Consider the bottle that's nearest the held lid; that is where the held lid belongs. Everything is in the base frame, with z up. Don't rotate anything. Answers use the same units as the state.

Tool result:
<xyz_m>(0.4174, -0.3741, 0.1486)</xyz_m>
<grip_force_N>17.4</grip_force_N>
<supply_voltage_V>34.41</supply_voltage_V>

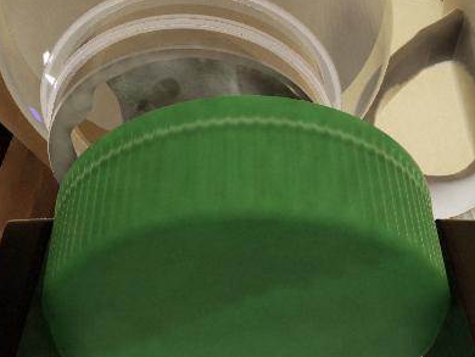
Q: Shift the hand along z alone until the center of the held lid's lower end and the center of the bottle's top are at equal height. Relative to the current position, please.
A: (0.0000, 0.0000, -0.0151)
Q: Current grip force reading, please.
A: 17.4 N
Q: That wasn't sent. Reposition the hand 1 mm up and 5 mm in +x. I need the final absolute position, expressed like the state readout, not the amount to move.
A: (0.4224, -0.3741, 0.1496)
